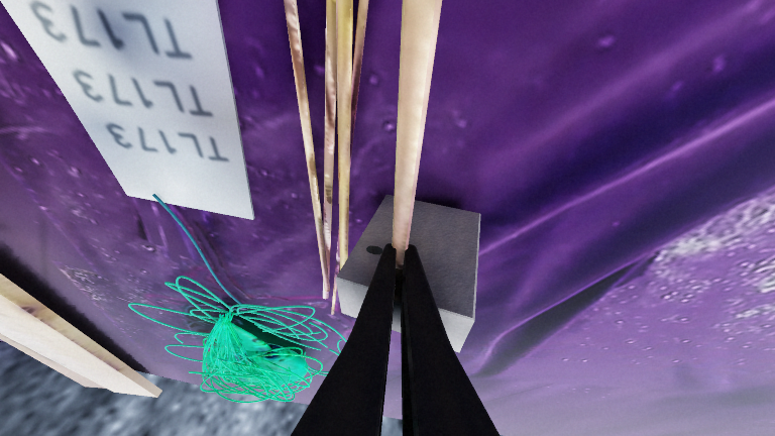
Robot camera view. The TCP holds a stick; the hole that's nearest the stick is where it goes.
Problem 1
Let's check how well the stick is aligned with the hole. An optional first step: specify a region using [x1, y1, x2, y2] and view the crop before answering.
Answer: [330, 180, 470, 320]
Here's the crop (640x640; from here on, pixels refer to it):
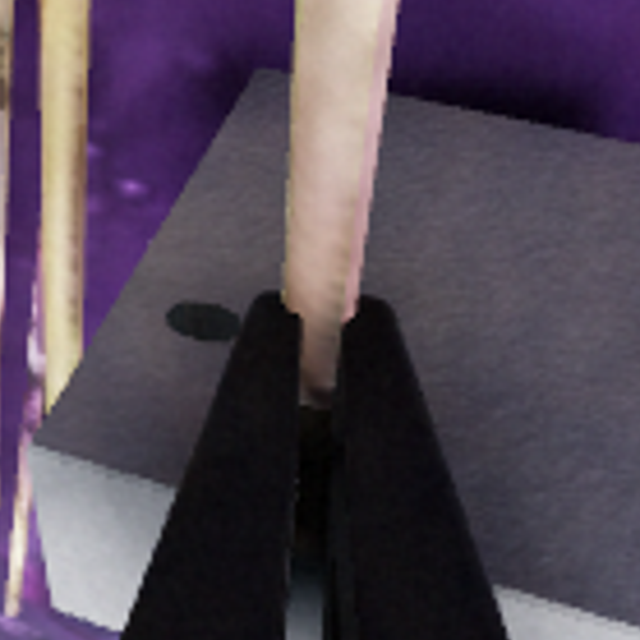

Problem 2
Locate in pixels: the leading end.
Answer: (311, 390)

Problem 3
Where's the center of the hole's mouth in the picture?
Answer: (204, 321)

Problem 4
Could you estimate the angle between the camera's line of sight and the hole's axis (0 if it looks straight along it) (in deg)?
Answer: 43 deg

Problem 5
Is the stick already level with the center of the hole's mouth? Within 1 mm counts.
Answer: yes

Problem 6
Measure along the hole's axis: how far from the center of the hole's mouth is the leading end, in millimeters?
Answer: 1.0 mm

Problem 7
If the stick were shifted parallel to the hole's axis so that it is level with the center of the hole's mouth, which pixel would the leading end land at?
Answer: (310, 398)

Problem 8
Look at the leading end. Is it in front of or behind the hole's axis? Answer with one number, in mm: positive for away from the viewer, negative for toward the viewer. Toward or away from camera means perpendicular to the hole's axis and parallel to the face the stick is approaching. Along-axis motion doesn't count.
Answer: -7.9

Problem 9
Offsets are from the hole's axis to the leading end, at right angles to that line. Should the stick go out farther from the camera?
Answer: Yes

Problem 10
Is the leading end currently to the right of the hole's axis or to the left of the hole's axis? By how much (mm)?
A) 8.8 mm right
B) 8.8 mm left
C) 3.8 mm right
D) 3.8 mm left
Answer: A

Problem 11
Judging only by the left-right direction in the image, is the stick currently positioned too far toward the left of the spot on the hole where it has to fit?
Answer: No

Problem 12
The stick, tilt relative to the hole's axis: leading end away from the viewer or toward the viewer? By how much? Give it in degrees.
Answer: away, 19 deg

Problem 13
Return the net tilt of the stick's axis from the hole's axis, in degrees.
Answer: 19 deg
